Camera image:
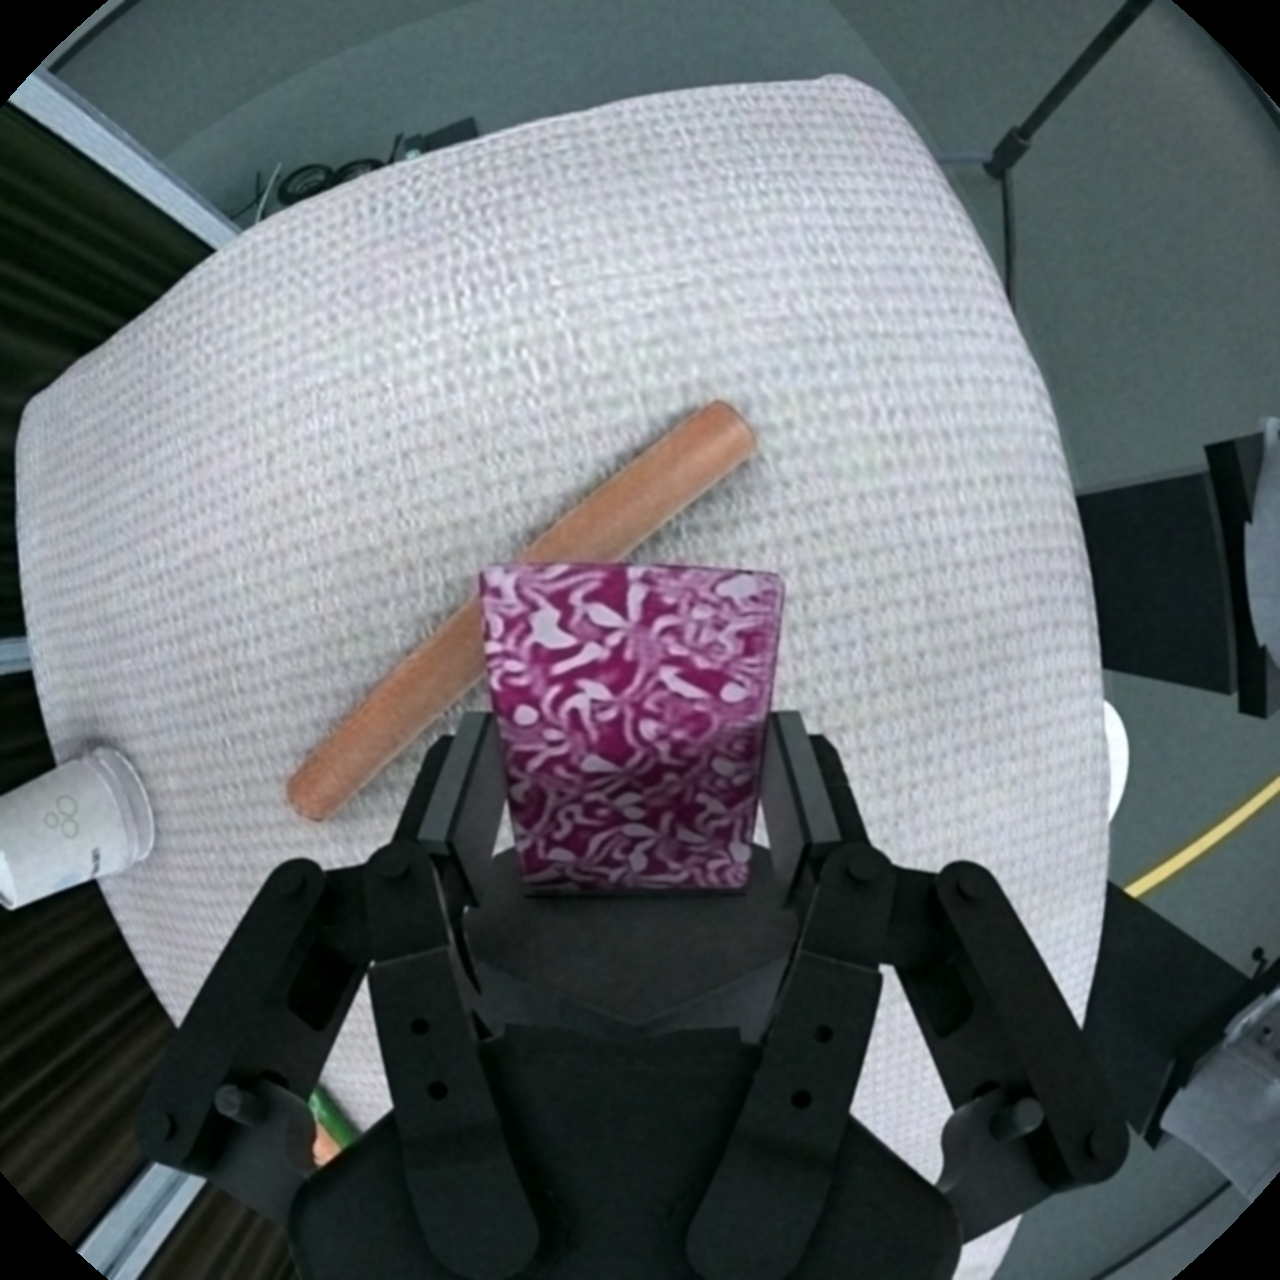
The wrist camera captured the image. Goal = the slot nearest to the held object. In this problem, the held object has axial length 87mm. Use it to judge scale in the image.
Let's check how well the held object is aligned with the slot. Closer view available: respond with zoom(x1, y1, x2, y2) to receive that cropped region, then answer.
zoom(420, 420, 1020, 1020)
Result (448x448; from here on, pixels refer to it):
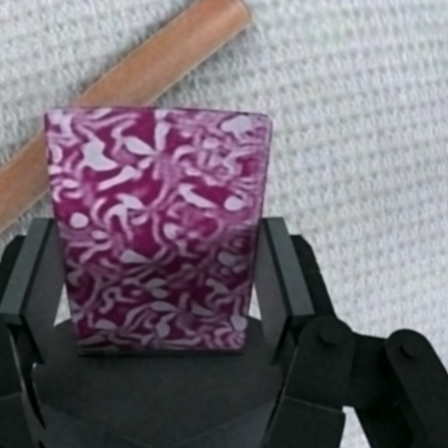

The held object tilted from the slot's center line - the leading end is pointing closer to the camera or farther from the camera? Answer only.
Farther

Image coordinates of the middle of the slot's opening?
[160, 356]

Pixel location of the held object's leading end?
[161, 352]

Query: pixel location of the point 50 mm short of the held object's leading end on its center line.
[157, 233]

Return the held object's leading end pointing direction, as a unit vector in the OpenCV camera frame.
[0.02, 0.92, 0.39]

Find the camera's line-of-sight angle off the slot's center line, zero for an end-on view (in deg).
59°

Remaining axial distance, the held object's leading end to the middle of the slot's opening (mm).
2 mm

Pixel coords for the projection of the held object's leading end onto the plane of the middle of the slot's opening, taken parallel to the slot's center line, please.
[161, 356]

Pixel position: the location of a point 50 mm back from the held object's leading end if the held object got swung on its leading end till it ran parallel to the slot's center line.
[159, 213]

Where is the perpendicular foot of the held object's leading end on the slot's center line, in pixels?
[160, 351]

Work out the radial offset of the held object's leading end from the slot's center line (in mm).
1 mm
